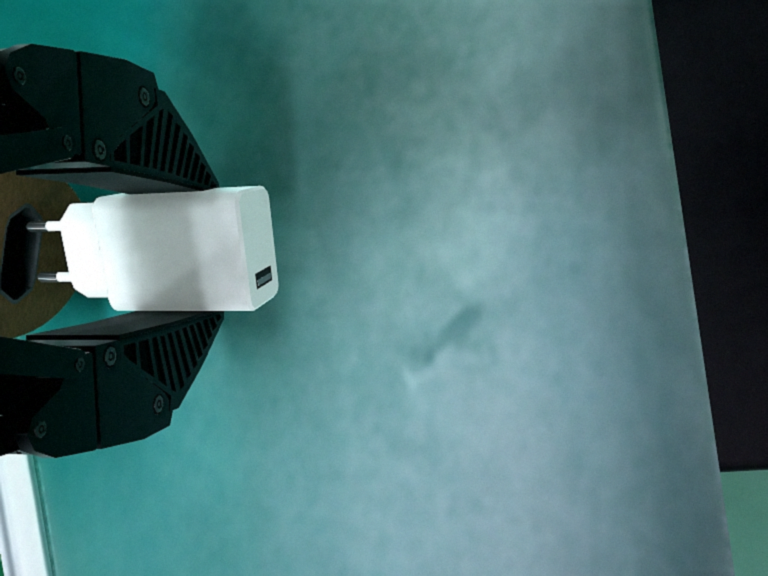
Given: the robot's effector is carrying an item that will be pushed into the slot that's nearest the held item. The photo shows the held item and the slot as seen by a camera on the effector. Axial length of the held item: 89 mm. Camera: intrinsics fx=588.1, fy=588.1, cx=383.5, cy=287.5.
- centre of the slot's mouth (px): (21, 254)
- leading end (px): (33, 252)
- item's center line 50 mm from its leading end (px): (155, 249)
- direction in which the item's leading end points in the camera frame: [-0.98, 0.01, 0.22]
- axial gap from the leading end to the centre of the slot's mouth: 5.4 mm
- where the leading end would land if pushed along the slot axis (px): (22, 249)

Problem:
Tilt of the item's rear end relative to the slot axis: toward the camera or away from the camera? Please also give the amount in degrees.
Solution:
away, 1 degree

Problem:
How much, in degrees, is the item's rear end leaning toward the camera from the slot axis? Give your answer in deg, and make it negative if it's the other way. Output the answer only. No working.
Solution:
-1

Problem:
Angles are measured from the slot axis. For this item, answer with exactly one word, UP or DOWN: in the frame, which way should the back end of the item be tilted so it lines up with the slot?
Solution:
DOWN

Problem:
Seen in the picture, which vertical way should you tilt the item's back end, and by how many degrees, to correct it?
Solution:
Down, 15°
